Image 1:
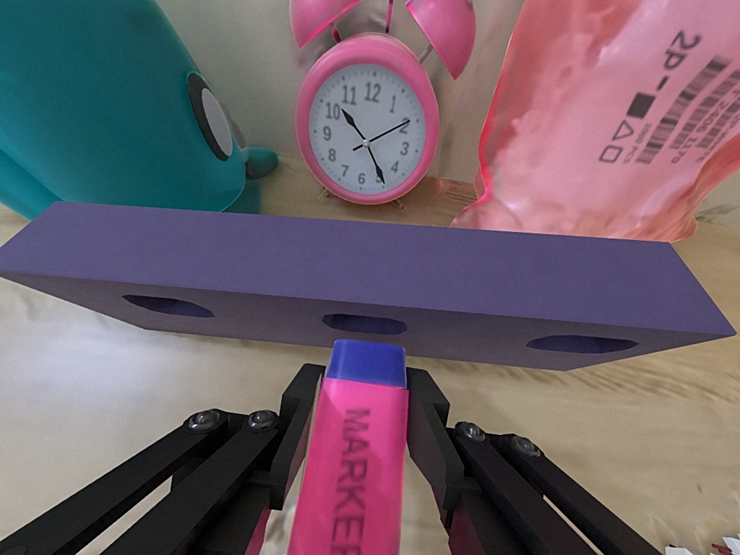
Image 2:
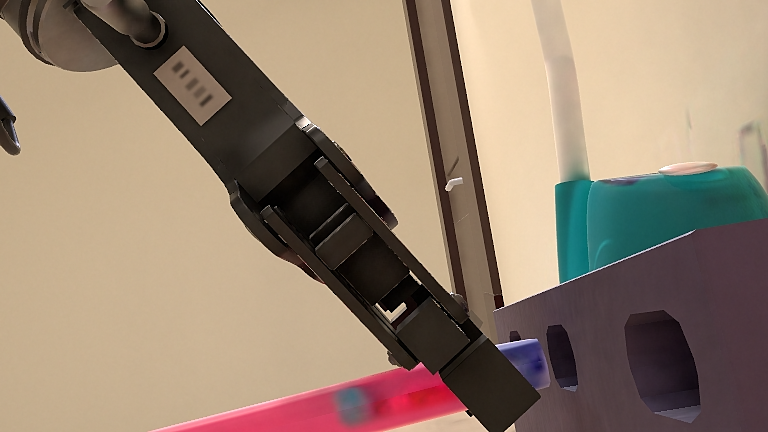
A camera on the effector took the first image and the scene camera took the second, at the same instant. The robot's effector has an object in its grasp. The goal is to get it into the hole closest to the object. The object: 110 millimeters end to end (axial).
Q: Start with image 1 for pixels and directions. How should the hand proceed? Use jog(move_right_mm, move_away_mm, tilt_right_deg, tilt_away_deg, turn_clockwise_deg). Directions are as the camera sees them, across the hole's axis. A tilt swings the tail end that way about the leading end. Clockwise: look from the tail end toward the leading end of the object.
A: jog(-2.5, 0.0, 1, -3, 0)
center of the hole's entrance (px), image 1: x=364, y=325
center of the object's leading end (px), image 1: x=369, y=345
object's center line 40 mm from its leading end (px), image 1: x=351, y=512
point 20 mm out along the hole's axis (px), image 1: x=356, y=390
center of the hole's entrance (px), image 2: x=561, y=357
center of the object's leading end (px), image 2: x=538, y=361
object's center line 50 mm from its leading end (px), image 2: x=355, y=402
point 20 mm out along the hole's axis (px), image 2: x=487, y=369
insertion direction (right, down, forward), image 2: [0.99, -0.16, 0.00]
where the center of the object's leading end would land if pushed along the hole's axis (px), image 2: x=563, y=357
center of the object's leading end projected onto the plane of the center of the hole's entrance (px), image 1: x=371, y=326
